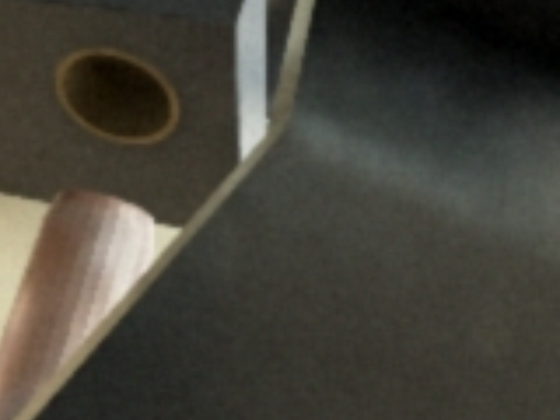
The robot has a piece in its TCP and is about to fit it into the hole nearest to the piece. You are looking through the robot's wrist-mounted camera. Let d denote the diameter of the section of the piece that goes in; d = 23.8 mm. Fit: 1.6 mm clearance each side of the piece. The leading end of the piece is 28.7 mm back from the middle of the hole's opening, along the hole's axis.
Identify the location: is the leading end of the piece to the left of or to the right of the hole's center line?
right
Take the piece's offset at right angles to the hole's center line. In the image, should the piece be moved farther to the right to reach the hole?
No
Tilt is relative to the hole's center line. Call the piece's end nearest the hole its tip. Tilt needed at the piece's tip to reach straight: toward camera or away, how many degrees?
Away, 17.1°
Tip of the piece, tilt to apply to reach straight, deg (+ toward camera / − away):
-17.1°
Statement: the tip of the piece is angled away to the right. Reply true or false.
false
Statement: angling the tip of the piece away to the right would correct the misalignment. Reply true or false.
true
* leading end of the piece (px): [105, 209]
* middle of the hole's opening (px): [115, 98]
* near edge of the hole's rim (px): [130, 61]
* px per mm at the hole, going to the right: 4.3
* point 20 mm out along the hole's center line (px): [86, 163]
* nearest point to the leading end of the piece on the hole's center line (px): [72, 195]
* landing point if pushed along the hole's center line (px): [145, 110]
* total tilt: 18.1°
